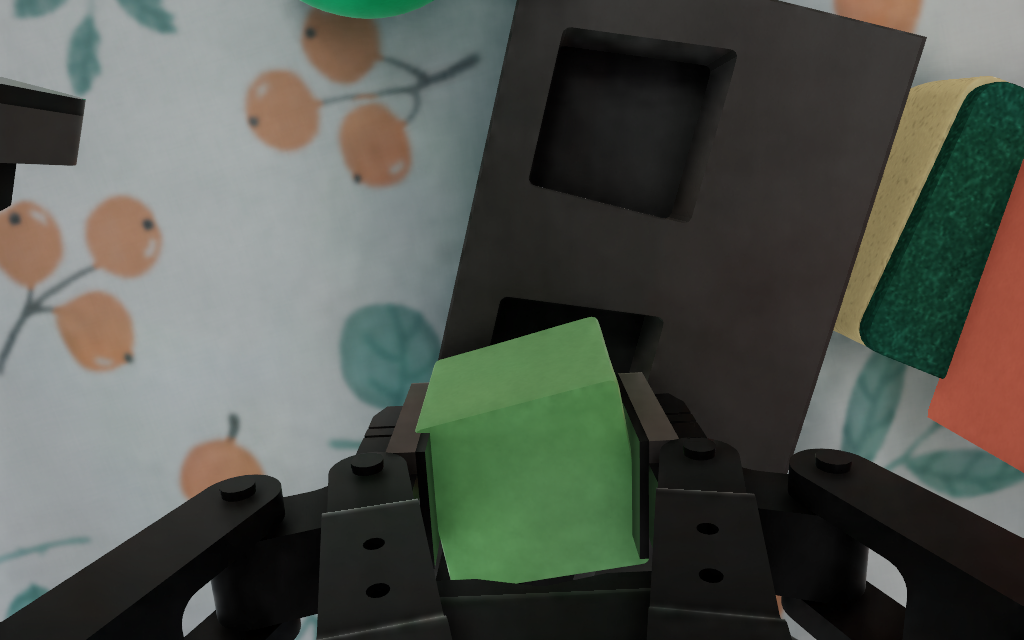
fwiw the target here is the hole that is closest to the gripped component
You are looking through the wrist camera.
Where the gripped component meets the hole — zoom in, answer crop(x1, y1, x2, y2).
crop(320, 180, 730, 590)
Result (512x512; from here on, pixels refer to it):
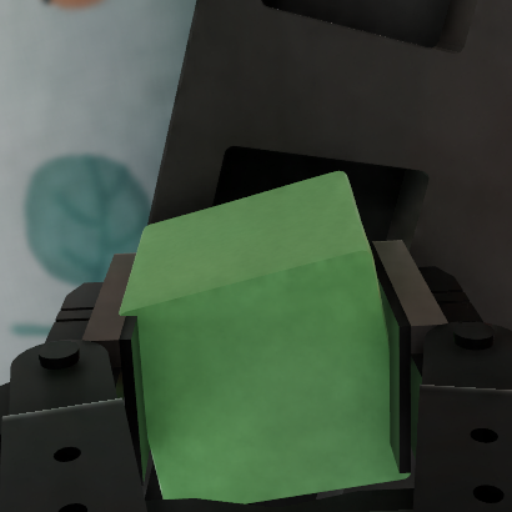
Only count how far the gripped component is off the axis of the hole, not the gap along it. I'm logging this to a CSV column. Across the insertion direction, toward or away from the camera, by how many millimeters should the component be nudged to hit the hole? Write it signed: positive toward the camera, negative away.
3.7
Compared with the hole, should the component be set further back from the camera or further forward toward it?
Further forward
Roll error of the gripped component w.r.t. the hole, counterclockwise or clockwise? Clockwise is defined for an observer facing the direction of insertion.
counterclockwise
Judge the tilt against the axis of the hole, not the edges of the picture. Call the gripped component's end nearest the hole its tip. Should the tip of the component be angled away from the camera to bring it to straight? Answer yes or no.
yes
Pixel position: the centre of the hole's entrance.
[306, 248]
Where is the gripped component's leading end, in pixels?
[260, 285]
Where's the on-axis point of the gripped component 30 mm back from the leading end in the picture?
[267, 360]
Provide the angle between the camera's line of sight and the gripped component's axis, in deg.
22°
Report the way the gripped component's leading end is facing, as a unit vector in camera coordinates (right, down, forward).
[-0.01, -0.26, 0.96]
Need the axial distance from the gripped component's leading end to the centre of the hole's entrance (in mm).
7.9 mm
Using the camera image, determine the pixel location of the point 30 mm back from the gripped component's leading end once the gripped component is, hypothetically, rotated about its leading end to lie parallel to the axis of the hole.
[263, 345]
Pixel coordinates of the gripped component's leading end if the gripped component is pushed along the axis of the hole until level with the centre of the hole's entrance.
[260, 272]
